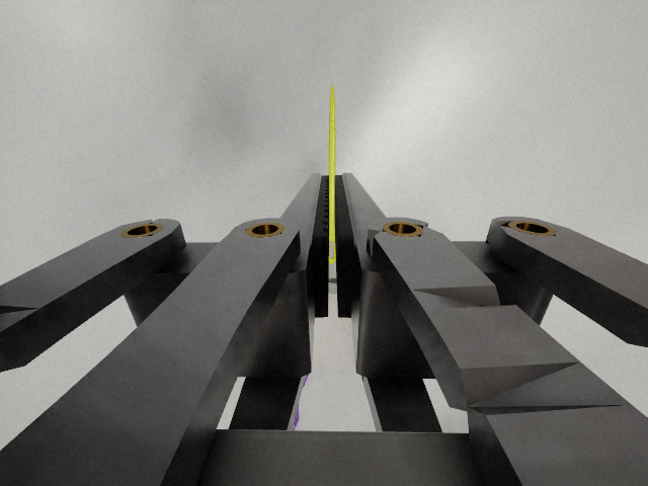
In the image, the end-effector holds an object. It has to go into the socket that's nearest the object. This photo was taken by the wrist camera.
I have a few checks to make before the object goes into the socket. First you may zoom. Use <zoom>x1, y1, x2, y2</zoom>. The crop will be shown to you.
<zoom>280, 210, 390, 320</zoom>
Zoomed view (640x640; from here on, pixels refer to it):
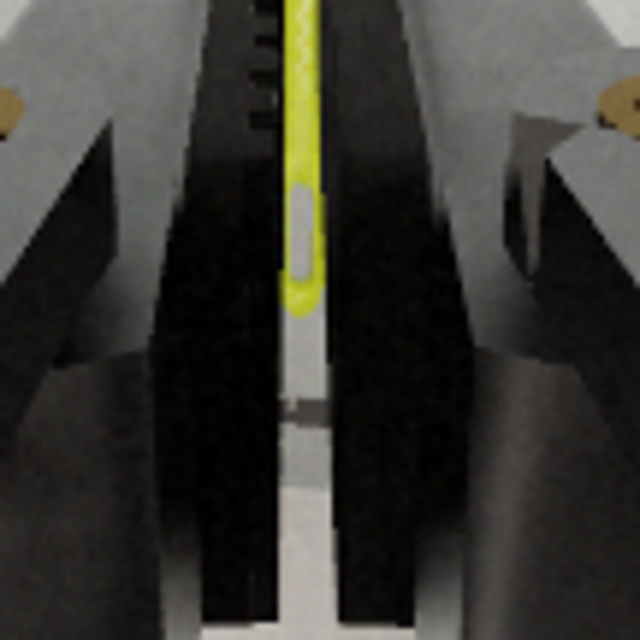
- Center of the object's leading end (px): (299, 315)
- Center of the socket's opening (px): (313, 412)
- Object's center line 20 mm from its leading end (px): (300, 84)
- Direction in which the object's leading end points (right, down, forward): [0.01, 0.91, 0.42]
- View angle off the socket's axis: 57°
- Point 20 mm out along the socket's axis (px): (342, 188)
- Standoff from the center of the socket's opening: 6.6 mm
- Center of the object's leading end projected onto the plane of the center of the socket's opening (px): (291, 384)
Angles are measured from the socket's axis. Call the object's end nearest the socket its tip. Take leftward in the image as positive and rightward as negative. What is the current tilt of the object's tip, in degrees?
-6°
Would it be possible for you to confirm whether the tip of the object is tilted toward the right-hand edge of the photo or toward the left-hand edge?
It is tilted toward the right-hand edge.
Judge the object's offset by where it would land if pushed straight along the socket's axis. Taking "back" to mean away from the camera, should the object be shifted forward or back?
forward
